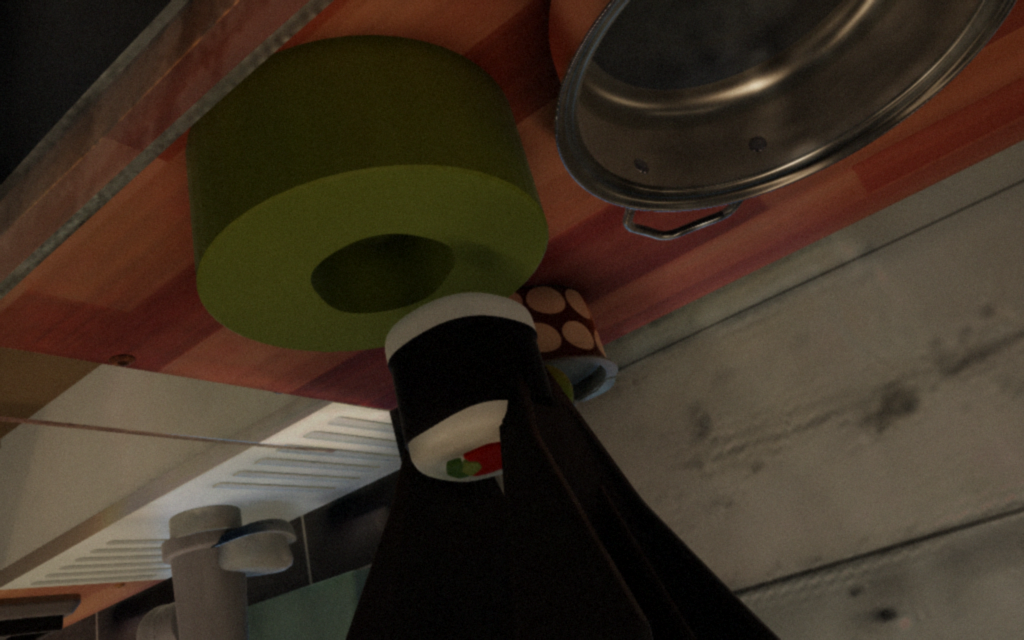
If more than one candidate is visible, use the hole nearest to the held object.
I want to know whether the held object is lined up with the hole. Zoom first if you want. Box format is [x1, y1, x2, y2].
[160, 130, 660, 630]
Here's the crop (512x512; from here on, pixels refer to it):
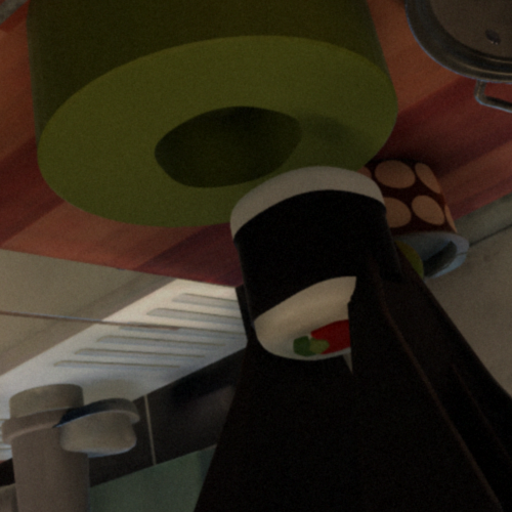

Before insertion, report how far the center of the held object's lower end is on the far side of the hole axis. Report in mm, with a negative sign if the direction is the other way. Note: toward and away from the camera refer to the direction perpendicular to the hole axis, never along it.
-3.8

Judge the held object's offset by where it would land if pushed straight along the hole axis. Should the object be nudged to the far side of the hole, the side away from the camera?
Yes

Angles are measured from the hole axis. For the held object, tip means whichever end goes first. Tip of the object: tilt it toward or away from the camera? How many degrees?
Toward, 5°

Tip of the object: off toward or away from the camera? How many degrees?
Away, 5°

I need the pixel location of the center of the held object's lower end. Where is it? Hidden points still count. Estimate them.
[301, 206]

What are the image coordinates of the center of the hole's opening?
[228, 150]

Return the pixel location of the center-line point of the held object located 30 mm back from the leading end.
[331, 332]

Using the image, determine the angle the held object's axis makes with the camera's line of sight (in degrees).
60°

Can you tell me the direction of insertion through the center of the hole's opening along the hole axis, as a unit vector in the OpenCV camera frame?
[-0.24, -0.88, 0.41]

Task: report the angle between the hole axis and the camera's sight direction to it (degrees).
61°

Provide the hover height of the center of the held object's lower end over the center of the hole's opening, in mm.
20.0 mm

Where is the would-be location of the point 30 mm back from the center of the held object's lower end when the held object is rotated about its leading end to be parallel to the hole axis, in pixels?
[332, 336]

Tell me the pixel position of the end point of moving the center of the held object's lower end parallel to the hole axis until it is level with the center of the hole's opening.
[283, 130]

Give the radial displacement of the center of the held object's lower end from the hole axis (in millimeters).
14.0 mm
